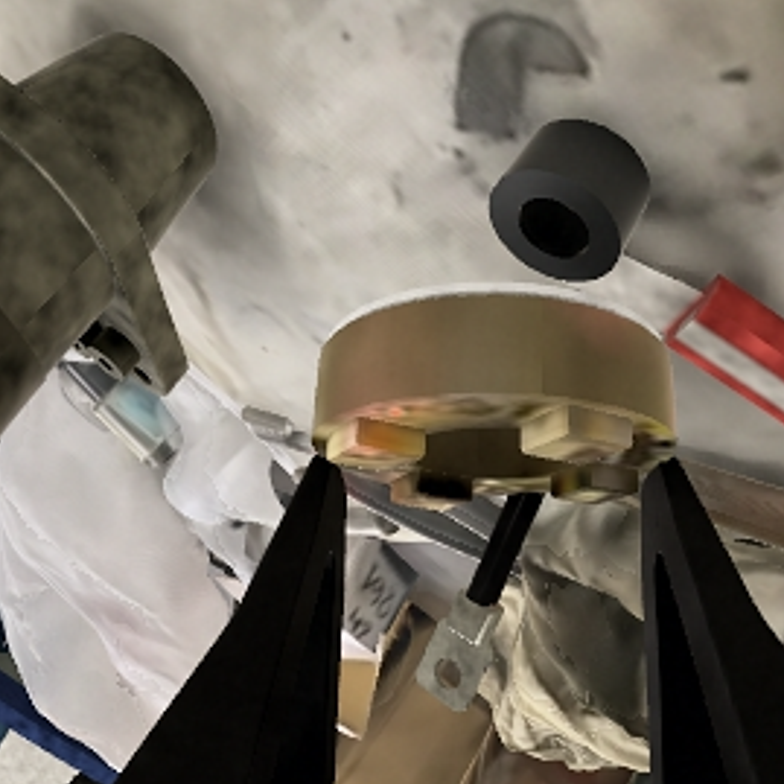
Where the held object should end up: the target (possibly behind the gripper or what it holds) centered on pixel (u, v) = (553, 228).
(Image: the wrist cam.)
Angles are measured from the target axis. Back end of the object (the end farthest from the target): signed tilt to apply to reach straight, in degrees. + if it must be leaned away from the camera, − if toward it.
-5°
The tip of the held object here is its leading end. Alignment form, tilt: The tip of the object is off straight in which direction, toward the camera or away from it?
The tip is off straight by 5° toward the camera.
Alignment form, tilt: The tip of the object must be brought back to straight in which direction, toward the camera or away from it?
The tip must be brought back 5° away from the camera.
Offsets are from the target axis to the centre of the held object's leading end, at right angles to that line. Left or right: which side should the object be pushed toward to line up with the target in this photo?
left
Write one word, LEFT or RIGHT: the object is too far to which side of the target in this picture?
RIGHT
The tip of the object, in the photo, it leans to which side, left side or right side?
left
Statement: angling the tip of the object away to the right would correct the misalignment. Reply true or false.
true
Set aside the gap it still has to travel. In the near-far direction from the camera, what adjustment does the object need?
Move it farther from the camera.
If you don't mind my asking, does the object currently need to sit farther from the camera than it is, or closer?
farther
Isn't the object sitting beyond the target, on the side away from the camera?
No
